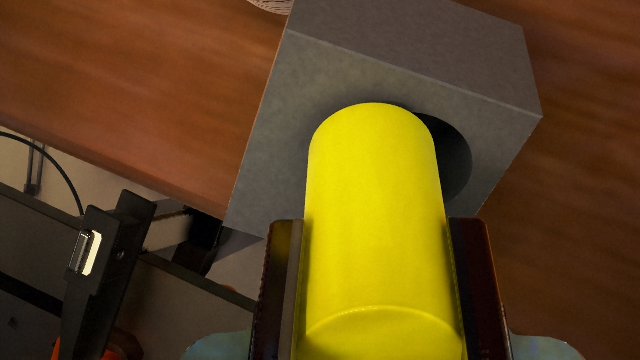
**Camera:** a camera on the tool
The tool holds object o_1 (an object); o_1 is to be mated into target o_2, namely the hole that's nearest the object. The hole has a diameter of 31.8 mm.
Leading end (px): [371, 154]
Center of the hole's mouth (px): [405, 165]
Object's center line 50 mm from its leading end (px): [379, 325]
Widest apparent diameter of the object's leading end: 125 px
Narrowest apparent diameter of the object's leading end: 99 px
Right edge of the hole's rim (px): [472, 168]
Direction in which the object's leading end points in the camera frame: [0.03, -0.64, 0.77]
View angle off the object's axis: 38°
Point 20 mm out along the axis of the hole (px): [404, 223]
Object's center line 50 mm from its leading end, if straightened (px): [357, 327]
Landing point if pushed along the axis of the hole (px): [372, 144]
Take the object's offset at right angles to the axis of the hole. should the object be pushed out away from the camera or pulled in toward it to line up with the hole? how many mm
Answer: pushed out away from the camera, 5.9 mm
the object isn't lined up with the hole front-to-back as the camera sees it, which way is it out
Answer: forward, toward the camera
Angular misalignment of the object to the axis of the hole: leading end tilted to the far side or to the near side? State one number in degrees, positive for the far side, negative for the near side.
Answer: +1
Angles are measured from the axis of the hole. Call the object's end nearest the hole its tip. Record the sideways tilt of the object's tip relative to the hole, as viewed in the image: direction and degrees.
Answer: Left, 5°
